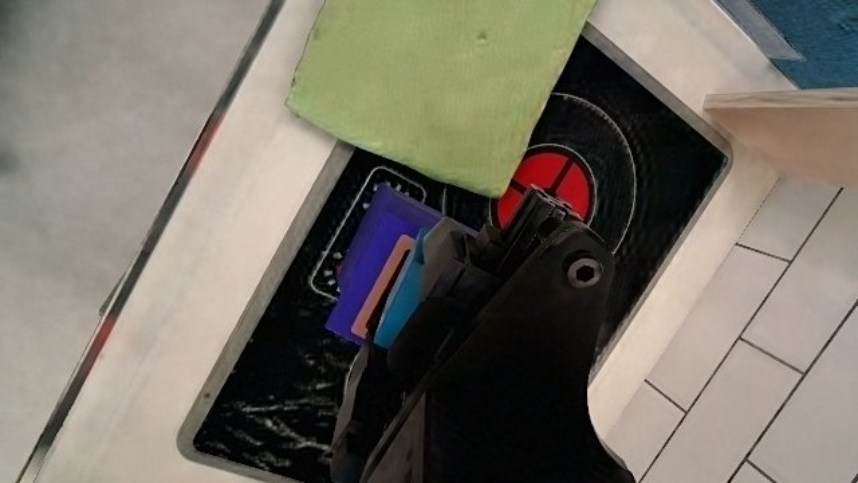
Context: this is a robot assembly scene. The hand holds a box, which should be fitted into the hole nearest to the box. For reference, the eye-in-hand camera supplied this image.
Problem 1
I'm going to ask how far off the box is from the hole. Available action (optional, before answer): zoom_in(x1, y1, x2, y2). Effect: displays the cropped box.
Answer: zoom_in(270, 120, 580, 430)
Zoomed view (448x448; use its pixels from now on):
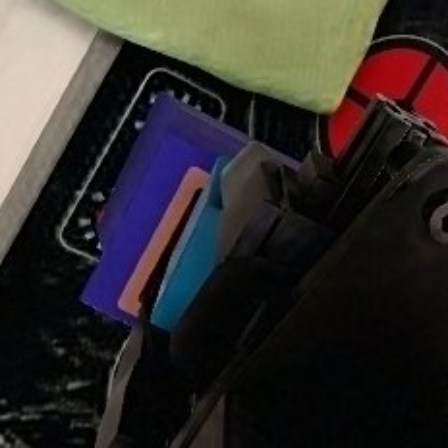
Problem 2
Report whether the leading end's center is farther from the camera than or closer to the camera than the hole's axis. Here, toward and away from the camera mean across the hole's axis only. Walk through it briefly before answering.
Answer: Leading end at (252, 234), hole at (228, 276)
Gap along the axis ≈ 4.9 mm
Pushed straight in, it lands at (253, 227)
Its miss has a component of 51.0 px closer to the camera
Scale that way ≈ 3.87 px/mm
Offset = 51.0 / 3.87 = 13.2 mm
Answer: closer
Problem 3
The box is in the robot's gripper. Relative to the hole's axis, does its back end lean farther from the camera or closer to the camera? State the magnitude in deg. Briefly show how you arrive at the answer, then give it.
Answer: If it were straight, the box would be seen about 20° from end-on
It's seen about 26° from end-on
Its back end leans 26 - 20 = 6° farther from the camera, so its leading end points closer to the camera
Answer: 6° farther
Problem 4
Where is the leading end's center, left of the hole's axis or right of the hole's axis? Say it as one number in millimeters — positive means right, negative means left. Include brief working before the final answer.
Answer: Leading end at (252, 234), hole at (228, 276)
Gap along the axis ≈ 4.9 mm
Pushed straight in, it lands at (253, 227)
Its miss has a component of 21.0 px right
Scale that way ≈ 4.11 px/mm
Offset = 21.0 / 4.11 = 5.1 mm
Answer: 5.1
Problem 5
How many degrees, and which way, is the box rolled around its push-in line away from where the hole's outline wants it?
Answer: 3° counterclockwise.
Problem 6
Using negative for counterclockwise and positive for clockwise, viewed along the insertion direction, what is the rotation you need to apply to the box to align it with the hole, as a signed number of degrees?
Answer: +3°
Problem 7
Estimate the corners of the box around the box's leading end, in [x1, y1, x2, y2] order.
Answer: [169, 152, 340, 309]
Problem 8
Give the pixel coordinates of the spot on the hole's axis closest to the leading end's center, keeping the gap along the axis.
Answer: (227, 284)
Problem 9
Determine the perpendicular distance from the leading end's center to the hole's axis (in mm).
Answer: 14.1
